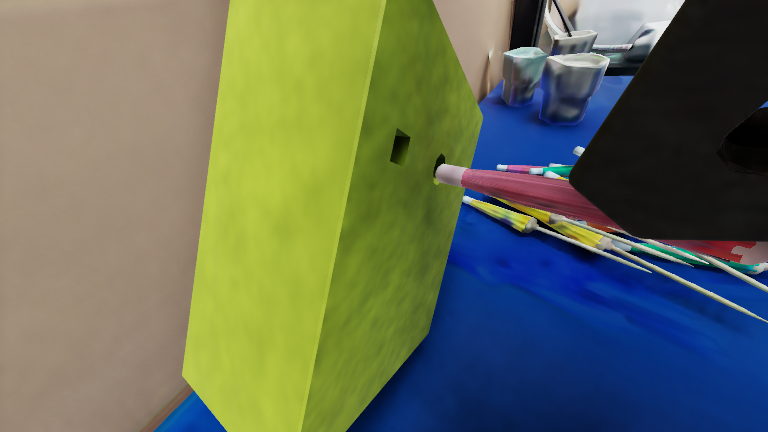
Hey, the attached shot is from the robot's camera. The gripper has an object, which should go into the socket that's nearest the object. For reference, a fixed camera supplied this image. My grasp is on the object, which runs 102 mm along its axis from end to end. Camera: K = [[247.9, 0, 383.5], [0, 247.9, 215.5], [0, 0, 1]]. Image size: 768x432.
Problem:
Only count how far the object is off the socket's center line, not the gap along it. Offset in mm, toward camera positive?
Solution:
8.2 mm
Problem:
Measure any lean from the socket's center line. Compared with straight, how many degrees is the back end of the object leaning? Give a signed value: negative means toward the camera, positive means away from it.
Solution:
-12°
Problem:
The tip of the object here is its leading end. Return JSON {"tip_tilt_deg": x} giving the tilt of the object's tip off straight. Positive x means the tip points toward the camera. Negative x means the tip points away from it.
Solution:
{"tip_tilt_deg": -12}
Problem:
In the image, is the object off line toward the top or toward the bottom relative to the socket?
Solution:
Toward the bottom
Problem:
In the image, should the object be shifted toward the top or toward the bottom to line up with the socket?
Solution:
Toward the top
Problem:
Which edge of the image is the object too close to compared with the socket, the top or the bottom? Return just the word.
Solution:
bottom
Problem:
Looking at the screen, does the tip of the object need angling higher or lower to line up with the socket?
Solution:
Lower
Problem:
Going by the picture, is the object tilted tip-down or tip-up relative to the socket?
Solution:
tip-up
